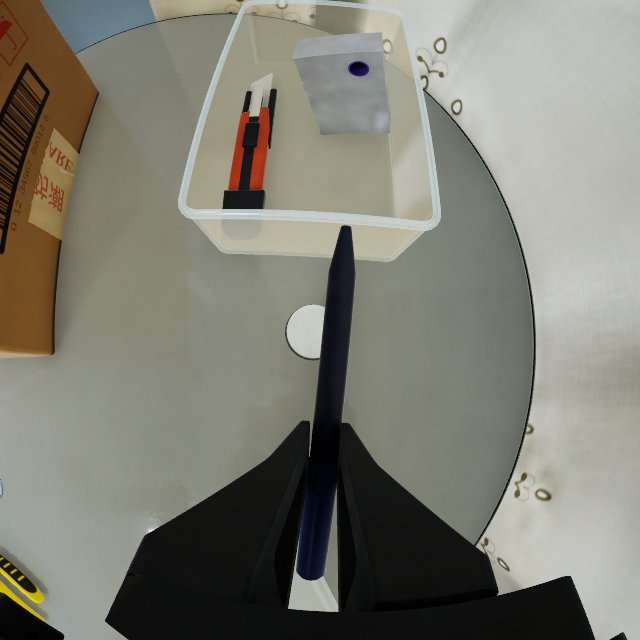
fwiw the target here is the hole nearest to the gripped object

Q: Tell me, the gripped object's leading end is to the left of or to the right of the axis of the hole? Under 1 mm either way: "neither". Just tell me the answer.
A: neither
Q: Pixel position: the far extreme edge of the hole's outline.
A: (358,75)
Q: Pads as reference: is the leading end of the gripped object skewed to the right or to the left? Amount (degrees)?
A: right, 3°
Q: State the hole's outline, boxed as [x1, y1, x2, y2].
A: [349, 62, 367, 75]
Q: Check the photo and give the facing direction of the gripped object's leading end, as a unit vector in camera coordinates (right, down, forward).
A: [0.10, -0.99, 0.12]
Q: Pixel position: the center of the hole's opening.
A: (358,69)
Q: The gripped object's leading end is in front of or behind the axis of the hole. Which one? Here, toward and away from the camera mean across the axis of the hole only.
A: behind
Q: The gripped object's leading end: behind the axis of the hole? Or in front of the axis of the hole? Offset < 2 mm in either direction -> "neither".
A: behind
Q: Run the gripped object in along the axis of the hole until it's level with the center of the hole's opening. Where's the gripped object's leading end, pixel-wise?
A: (358,74)
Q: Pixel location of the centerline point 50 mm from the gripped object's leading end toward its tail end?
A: (333,361)
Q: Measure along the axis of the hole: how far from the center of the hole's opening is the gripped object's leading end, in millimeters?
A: 87.4 mm
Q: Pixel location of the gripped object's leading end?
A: (346,225)
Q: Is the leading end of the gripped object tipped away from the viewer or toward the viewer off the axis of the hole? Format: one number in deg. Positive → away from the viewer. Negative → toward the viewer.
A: -1
